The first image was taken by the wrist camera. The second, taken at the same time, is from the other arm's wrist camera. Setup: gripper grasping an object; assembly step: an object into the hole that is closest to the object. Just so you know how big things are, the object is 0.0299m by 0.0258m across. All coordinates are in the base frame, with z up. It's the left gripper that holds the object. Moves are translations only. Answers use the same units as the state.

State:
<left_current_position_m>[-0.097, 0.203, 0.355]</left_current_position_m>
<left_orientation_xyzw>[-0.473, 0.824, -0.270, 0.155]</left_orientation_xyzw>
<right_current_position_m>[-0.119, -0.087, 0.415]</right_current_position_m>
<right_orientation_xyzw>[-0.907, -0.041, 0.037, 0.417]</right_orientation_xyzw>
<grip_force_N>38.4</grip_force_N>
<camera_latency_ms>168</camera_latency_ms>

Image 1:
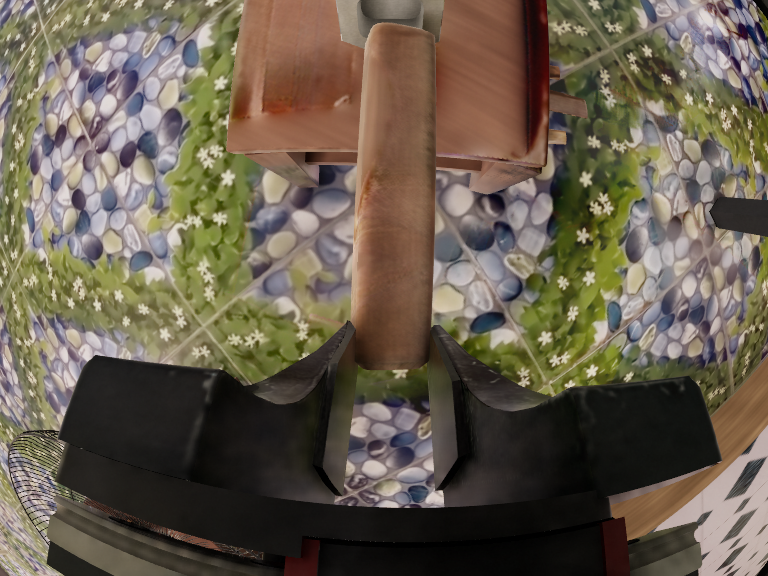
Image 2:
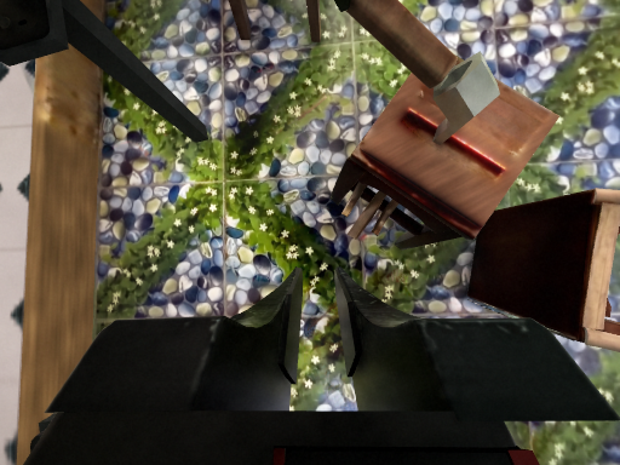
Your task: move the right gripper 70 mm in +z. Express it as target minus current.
[0.000, 0.000, 0.070]
